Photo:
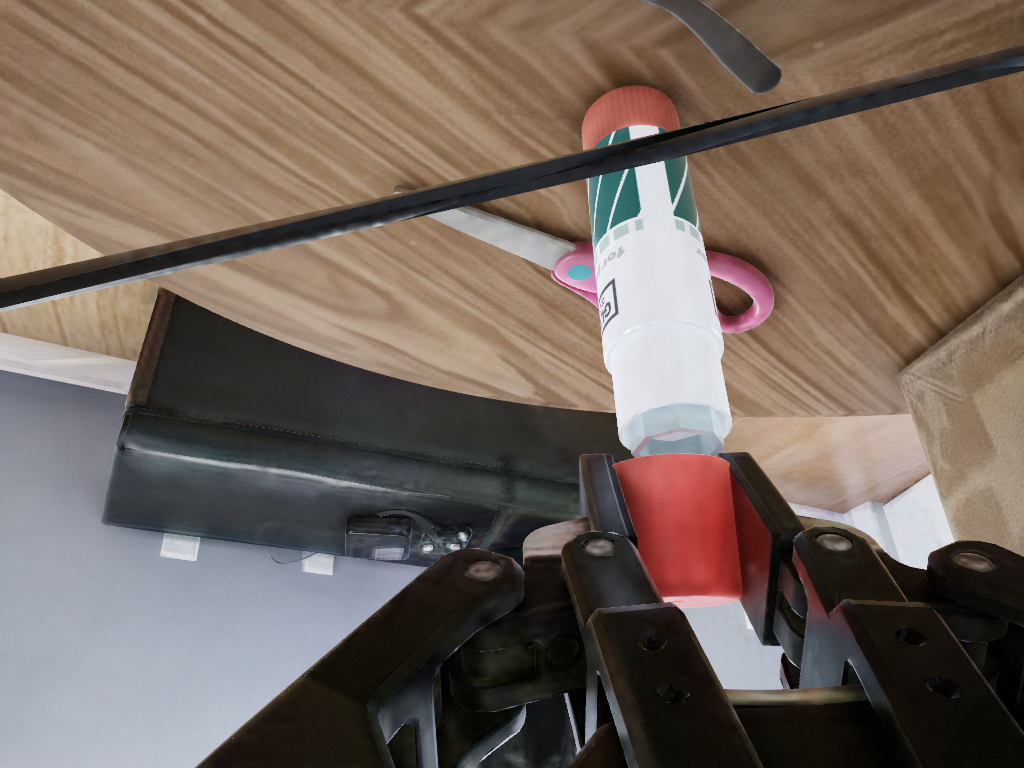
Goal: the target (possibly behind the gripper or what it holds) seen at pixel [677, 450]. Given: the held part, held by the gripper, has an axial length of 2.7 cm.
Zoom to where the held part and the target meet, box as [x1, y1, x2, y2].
[500, 410, 770, 680]
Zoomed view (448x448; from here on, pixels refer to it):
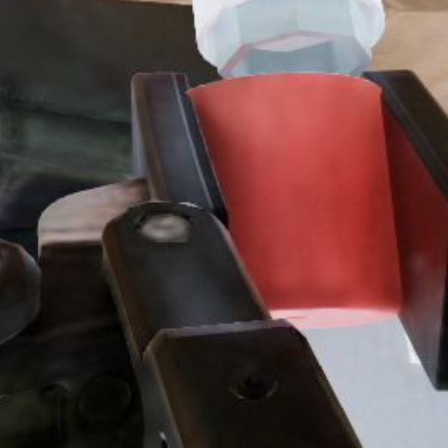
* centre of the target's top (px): (294,67)
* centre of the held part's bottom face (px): (275,101)
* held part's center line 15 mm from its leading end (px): (286,221)
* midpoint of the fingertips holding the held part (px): (268,144)
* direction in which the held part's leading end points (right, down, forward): [-0.02, -0.93, 0.36]
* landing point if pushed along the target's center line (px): (272,79)
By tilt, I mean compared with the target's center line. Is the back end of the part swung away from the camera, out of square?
Yes
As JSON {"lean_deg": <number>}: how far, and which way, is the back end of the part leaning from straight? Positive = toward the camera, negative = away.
{"lean_deg": -11}
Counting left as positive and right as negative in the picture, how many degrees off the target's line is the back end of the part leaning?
2°
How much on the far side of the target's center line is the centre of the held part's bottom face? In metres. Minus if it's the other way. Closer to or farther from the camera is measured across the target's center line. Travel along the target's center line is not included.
0.0027
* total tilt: 12 degrees
